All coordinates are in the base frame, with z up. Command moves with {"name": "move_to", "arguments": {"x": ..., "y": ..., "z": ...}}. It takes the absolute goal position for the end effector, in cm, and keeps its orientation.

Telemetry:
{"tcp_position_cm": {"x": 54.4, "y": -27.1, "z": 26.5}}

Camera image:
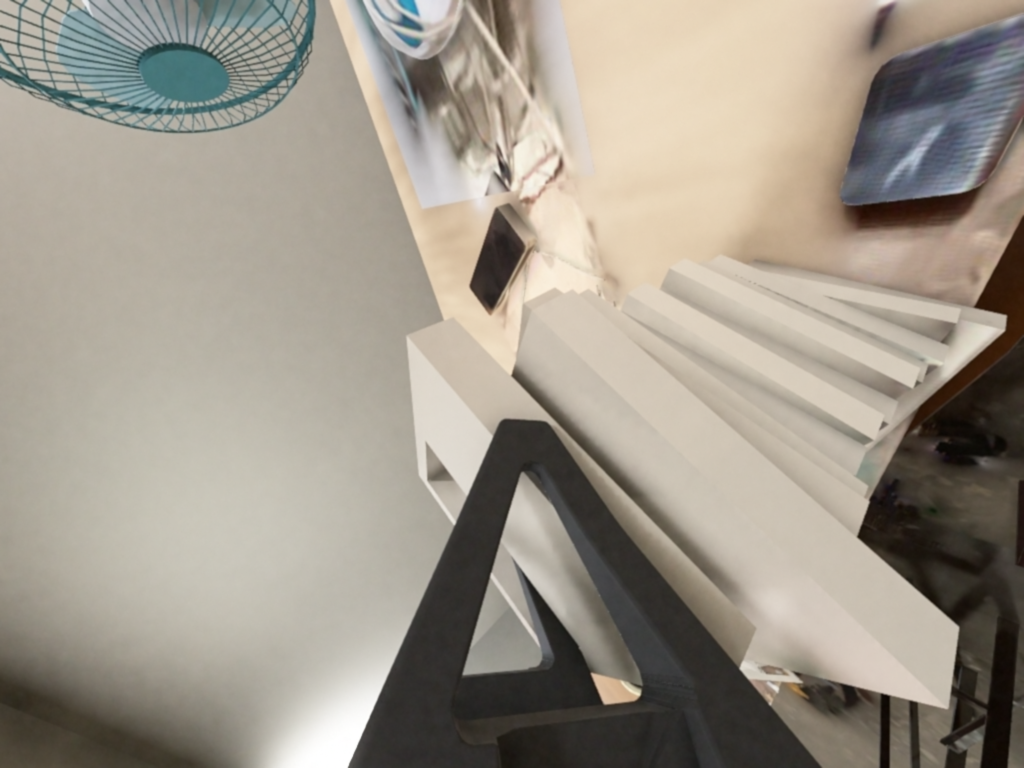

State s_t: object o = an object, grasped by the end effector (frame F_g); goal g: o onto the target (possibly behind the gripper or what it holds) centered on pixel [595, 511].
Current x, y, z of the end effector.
{"x": 54.4, "y": -27.1, "z": 26.5}
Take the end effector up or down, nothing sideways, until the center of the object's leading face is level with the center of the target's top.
{"name": "move_to", "arguments": {"x": 54.4, "y": -27.1, "z": 25.0}}
